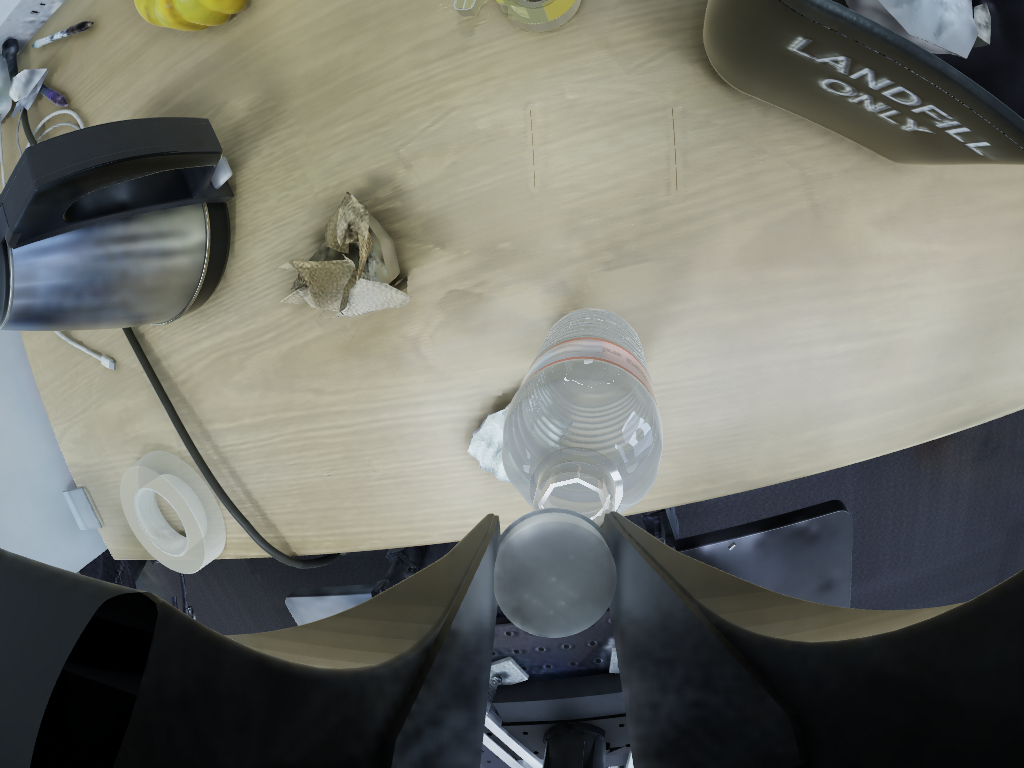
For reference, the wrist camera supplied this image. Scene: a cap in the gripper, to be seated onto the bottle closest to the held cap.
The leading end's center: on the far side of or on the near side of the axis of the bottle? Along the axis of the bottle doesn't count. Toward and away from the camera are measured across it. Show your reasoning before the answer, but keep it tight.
Leading end at (552, 567), bottle at (573, 509)
Gap along the axis ≈ 39.3 mm
Pushed straight on, it lands at (567, 486)
Its miss has a component of 21.0 px to the near side
Scale that way ≈ 2.85 px/mm
Offset = 21.0 / 2.85 = 7.4 mm
Final answer: near side
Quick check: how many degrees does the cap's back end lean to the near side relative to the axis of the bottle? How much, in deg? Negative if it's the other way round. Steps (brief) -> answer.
Leading end at (552, 567)
10 mm back along its center line: (554, 580)
If it were straight, that would be at (547, 594)
The difference has a component of 13.3 px to the near side
At about 3.46 px/mm, that's 13.3 / 3.46 = 3.8 mm
Its back end leans asin(3.8 / 10) = 22° that way, so its leading end points to the far side
Final answer: +22
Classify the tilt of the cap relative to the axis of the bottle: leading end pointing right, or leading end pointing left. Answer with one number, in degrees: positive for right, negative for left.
-6
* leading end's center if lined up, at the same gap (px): (561, 592)
